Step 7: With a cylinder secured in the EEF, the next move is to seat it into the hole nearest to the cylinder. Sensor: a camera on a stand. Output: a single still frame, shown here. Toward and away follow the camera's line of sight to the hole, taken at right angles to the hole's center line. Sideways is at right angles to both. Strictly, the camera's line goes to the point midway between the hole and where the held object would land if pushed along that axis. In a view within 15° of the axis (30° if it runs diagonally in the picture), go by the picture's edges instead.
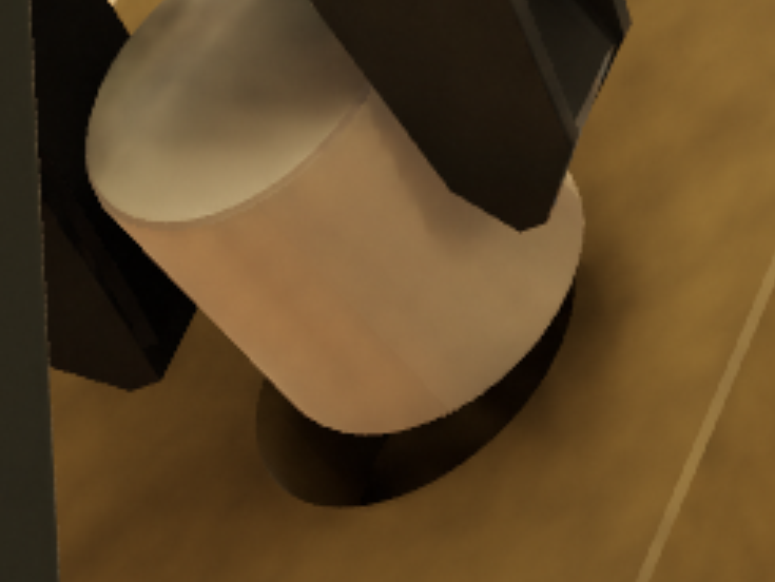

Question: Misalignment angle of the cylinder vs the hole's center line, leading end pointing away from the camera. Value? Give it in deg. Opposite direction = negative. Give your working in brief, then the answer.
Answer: Leading end at (434, 291)
20 mm back along its center line: (301, 148)
If it were straight, that would be at (299, 142)
The difference has a component of 5.8 px towards the camera
At about 7.31 px/mm, that's 5.8 / 7.31 = 0.8 mm
Its tail end leans asin(0.8 / 20) = 2° that way, so its leading end points away from the camera
Answer: 2
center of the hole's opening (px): (413, 353)
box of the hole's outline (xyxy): [256, 202, 573, 507]
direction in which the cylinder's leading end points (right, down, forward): [0.58, 0.55, 0.60]
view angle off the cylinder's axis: 51 deg
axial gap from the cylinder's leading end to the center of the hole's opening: 3.5 mm
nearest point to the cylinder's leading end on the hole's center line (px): (389, 327)
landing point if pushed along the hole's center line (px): (457, 316)
